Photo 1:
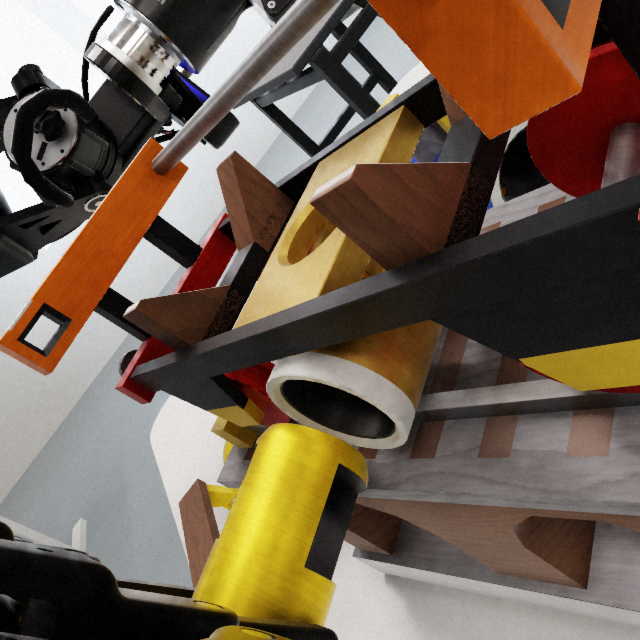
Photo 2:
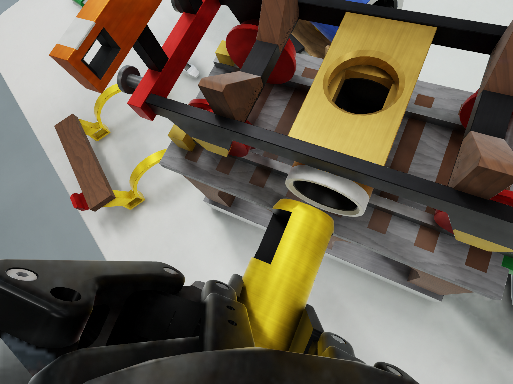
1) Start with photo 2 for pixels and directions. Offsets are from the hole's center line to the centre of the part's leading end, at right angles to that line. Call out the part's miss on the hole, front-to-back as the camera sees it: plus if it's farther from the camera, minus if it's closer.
+2.8 mm
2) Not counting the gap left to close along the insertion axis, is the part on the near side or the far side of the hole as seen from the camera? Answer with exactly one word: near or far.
far
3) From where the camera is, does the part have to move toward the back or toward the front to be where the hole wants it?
front
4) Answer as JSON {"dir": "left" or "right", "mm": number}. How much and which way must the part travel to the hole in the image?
{"dir": "right", "mm": 5.1}
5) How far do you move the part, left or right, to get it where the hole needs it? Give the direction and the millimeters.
5.1 mm right
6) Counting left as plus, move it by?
-5.1 mm
